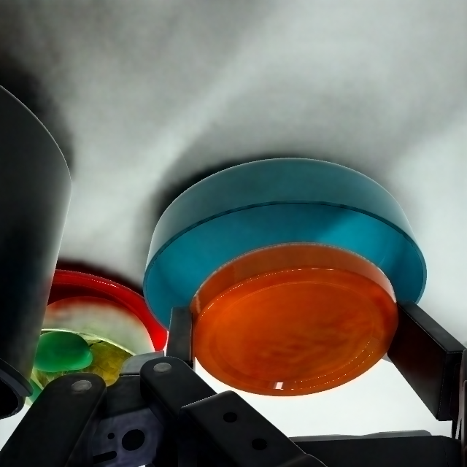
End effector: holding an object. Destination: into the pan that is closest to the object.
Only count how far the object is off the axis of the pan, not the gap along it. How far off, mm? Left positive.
-2.3 mm

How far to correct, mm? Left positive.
2.3 mm

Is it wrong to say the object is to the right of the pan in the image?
No

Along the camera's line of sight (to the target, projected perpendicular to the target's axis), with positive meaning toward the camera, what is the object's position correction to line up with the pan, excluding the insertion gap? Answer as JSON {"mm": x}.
{"mm": -21.3}

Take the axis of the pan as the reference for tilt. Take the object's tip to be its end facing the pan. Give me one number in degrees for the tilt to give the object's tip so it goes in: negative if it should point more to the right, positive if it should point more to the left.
-5.3°

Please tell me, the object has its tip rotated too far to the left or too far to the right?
Too far to the left.

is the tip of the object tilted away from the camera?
yes
